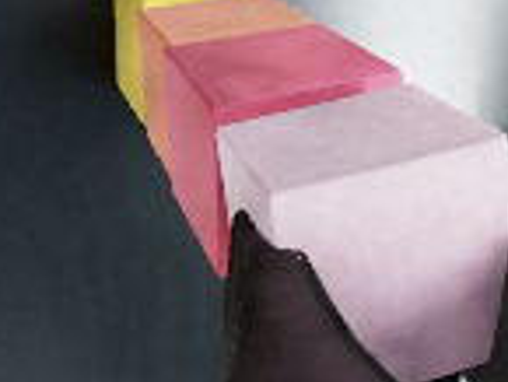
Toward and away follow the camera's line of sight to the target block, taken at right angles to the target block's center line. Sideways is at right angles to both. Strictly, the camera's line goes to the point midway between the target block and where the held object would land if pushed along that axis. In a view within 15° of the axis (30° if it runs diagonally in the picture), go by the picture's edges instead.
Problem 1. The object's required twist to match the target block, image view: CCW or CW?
CW
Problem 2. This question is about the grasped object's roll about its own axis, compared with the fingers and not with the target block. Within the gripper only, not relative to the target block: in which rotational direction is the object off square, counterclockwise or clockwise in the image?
Counterclockwise
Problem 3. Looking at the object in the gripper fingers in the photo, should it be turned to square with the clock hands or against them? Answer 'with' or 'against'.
with
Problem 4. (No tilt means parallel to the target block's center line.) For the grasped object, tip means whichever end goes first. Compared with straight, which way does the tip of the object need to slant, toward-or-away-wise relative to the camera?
Toward the camera
